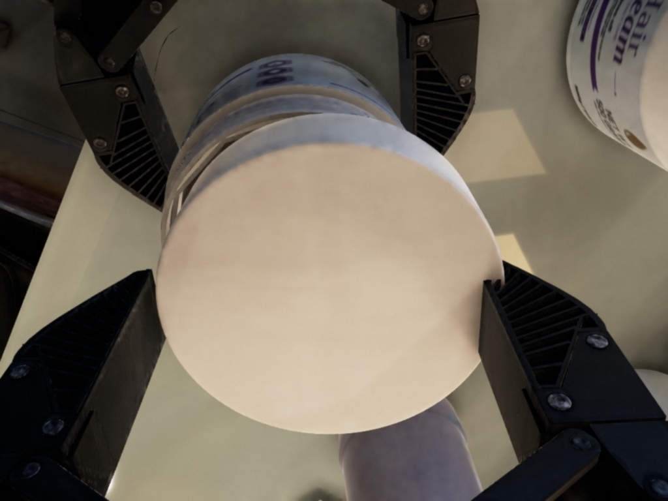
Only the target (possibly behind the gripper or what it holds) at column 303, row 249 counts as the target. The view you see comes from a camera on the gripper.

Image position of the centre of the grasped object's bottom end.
(330, 264)
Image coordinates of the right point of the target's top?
(441, 234)
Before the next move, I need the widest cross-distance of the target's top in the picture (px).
280 px
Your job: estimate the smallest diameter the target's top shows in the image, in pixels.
246 px
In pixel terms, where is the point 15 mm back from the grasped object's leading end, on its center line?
(330, 288)
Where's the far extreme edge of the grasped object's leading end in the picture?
(341, 381)
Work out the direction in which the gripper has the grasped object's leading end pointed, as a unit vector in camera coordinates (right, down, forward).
[-0.01, -0.48, 0.88]
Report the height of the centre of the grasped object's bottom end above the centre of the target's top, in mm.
8 mm
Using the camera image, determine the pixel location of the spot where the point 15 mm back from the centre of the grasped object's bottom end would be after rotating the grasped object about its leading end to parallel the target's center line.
(333, 288)
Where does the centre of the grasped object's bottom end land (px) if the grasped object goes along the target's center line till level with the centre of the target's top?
(328, 252)
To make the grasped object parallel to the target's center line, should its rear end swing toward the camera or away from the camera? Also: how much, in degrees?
Away, 0.4°
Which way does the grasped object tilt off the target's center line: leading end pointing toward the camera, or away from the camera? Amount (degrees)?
Away, 0.4°
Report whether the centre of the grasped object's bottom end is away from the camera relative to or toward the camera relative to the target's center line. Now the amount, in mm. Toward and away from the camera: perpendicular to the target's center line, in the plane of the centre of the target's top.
Away, 2 mm
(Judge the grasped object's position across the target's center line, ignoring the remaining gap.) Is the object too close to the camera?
No.
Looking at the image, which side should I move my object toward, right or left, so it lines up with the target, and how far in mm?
Left, 8 mm
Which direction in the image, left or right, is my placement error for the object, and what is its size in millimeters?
Right, 8 mm
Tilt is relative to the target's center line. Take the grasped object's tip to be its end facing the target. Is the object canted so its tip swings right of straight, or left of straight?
Right
